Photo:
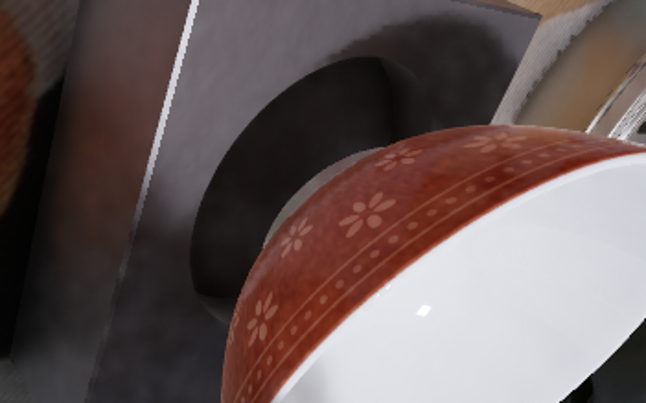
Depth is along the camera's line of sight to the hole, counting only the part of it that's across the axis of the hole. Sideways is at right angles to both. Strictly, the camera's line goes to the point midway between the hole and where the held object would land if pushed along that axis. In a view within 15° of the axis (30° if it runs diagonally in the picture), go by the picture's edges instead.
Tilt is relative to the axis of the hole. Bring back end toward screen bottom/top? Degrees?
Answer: Toward screen top, 10°
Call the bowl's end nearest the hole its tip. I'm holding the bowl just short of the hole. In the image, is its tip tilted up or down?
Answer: Up
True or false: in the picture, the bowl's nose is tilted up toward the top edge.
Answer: True
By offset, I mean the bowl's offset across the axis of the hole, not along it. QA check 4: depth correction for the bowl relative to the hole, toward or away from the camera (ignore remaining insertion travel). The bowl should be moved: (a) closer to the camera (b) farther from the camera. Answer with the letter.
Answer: a
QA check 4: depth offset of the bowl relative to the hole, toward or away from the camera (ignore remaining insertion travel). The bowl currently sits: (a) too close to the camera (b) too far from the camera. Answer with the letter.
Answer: b
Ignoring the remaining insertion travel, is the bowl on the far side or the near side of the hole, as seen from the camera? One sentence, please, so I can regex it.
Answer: It is on the far side.
